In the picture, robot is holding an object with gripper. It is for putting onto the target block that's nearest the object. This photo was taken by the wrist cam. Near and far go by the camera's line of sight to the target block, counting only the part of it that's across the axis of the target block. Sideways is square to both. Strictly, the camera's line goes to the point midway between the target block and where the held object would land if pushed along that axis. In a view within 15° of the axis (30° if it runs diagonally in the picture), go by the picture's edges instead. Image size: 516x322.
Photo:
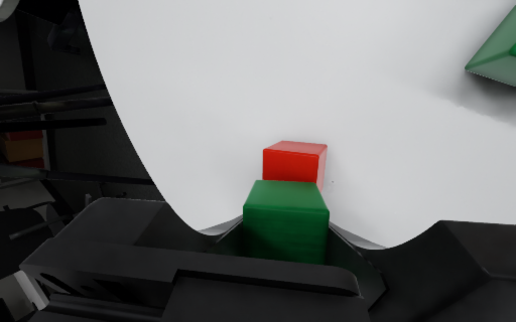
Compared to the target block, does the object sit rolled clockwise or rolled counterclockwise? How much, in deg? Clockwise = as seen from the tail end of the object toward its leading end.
Counterclockwise, 1°
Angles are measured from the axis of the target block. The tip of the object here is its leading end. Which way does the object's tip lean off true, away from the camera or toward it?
Away
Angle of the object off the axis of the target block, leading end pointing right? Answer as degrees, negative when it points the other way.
-14
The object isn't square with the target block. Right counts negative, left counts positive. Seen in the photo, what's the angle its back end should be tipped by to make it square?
14°
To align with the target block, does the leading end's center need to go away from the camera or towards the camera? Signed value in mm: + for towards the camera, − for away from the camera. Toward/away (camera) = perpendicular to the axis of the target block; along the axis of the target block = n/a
16
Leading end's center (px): [283, 208]
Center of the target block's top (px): [286, 179]
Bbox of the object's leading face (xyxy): [254, 179, 316, 236]
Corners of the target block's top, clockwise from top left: [261, 149], [318, 155], [313, 211], [261, 198]
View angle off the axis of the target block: 28°
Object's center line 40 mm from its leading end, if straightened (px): [262, 235]
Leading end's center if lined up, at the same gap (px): [282, 184]
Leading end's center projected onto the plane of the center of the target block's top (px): [288, 202]
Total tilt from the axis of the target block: 21°
